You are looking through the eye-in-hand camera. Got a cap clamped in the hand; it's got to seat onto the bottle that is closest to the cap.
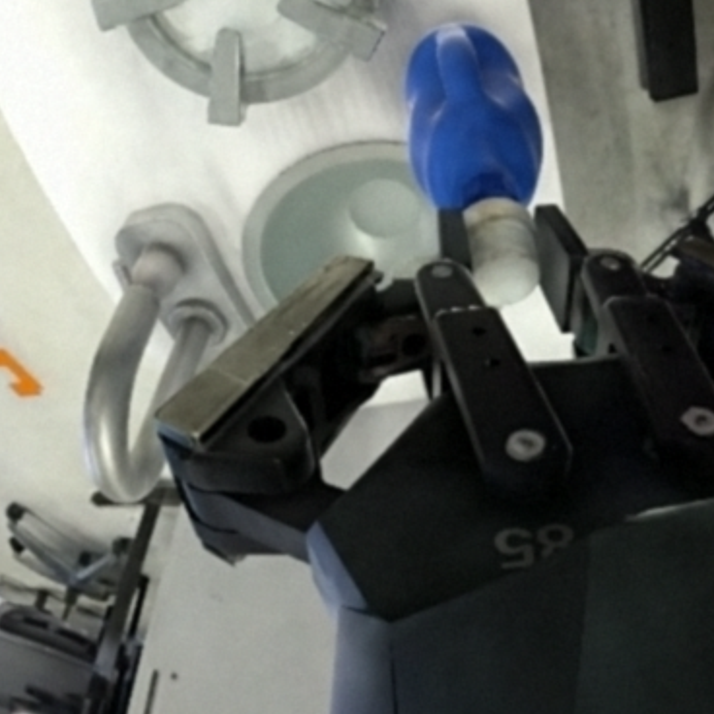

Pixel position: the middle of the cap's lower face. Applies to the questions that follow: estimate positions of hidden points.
(494, 231)
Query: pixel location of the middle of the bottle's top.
(490, 210)
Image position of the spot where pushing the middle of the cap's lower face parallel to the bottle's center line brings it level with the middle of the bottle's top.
(488, 205)
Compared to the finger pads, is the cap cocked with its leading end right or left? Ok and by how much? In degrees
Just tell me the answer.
1° right
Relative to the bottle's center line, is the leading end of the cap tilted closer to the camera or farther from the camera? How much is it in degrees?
0°
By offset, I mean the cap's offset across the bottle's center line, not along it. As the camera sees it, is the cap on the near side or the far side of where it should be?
the near side
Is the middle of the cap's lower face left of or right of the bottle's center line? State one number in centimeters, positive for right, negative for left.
-0.02
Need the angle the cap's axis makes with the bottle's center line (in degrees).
1
